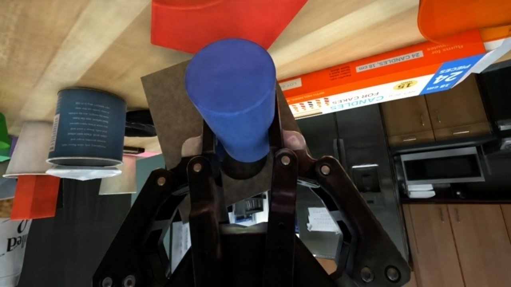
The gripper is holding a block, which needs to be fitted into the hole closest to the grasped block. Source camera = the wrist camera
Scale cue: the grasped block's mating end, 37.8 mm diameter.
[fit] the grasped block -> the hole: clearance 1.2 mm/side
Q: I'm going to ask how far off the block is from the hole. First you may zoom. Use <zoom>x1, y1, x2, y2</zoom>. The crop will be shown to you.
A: <zoom>130, 50, 310, 230</zoom>
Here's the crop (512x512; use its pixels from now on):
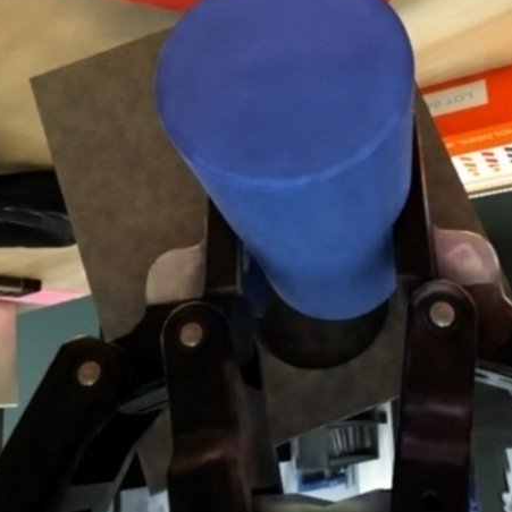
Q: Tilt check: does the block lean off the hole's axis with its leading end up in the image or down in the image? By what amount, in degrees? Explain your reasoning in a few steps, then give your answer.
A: Leading end at (336, 251)
50 mm back along its center line: (309, 158)
If it were straight, that would be at (316, 184)
The difference has a component of 27.2 px up in the image
At about 5.15 px/mm, that's 27.2 / 5.15 = 5.3 mm
Its tail end leans asin(5.3 / 50) = 6° that way, so its leading end points down in the image
So: 6° down
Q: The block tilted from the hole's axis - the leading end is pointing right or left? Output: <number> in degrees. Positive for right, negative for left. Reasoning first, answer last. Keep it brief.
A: Leading end at (336, 251)
50 mm back along its center line: (309, 158)
If it were straight, that would be at (316, 184)
The difference has a component of 8.1 px left
At about 5.47 px/mm, that's 8.1 / 5.47 = 1.5 mm
Its tail end leans asin(1.5 / 50) = 2° that way, so its leading end points right
So: 2
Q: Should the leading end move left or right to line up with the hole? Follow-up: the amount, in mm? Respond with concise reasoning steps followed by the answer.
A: Leading end at (336, 251), hole at (315, 294)
Gap along the axis ≈ 7.6 mm
Pushed straight in, it lands at (338, 257)
Its miss has a component of 21.8 px right
Scale that way ≈ 3.64 px/mm
Offset = 21.8 / 3.64 = 6.0 mm
So: 6.0 mm left
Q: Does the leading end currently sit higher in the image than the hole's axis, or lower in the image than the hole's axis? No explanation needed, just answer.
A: Higher
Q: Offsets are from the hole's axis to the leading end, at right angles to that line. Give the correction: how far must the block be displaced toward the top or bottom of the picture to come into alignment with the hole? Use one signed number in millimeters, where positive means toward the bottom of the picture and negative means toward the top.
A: +10.3 mm
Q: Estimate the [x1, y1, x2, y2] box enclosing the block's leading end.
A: [265, 186, 407, 321]
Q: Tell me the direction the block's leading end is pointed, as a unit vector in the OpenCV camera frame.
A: [0.07, 0.32, 0.95]
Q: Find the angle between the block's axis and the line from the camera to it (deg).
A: 21
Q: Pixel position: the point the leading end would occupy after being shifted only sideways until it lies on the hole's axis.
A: (312, 289)
